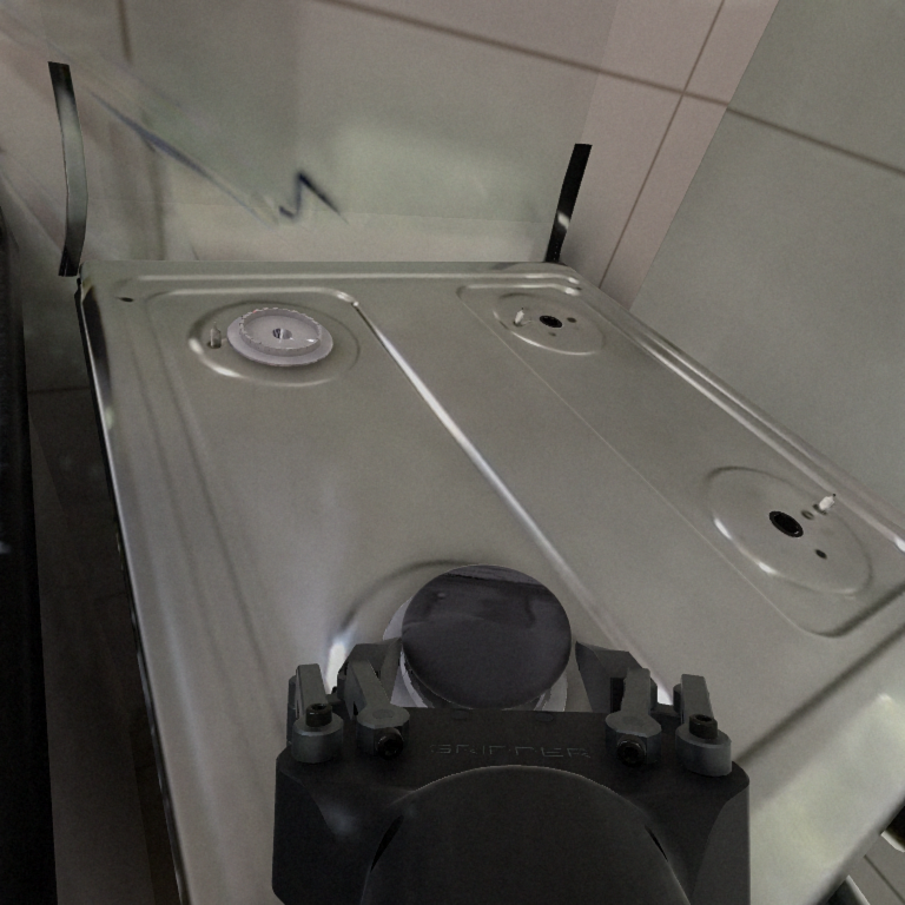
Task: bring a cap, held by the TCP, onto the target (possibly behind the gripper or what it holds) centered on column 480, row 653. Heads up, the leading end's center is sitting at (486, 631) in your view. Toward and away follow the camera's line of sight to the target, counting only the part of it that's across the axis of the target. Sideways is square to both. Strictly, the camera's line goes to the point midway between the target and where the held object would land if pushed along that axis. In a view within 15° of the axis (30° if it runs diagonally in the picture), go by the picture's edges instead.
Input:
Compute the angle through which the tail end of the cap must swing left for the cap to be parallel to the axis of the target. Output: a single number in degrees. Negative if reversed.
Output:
-16
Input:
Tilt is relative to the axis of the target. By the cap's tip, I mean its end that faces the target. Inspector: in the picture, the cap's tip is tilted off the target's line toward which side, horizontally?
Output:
Right
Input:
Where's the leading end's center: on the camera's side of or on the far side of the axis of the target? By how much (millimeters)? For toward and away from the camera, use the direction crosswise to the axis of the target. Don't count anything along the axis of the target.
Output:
far side, 3 mm
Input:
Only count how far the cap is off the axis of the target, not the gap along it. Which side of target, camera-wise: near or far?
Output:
Far.
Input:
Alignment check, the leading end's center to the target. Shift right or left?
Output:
right
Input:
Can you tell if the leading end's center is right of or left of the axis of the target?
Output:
left
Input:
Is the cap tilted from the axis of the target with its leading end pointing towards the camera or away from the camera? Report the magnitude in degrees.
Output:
towards, 2°
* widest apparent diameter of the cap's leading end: 170 px
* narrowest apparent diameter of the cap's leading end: 139 px
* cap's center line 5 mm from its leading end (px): (486, 623)
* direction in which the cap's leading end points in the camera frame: [0.01, 0.85, 0.52]
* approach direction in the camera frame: [-0.23, 0.74, 0.63]
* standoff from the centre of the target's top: 11 mm
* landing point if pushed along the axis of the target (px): (479, 645)
